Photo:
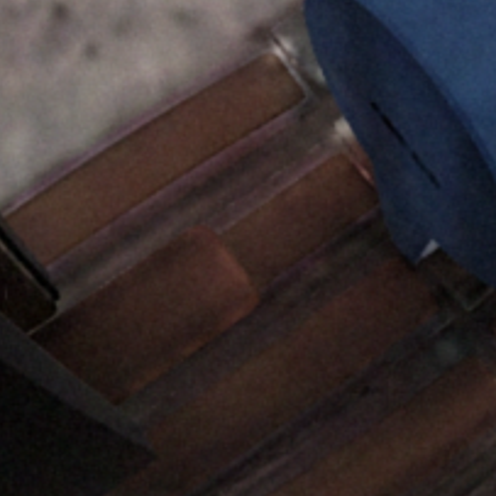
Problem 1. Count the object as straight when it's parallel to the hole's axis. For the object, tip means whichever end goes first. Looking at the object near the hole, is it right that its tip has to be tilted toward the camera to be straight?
Yes

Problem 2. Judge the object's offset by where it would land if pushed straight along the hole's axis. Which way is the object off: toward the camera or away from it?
Toward the camera, 2 mm.

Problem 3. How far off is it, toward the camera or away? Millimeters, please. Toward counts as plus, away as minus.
+2 mm

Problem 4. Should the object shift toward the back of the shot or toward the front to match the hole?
Toward the back
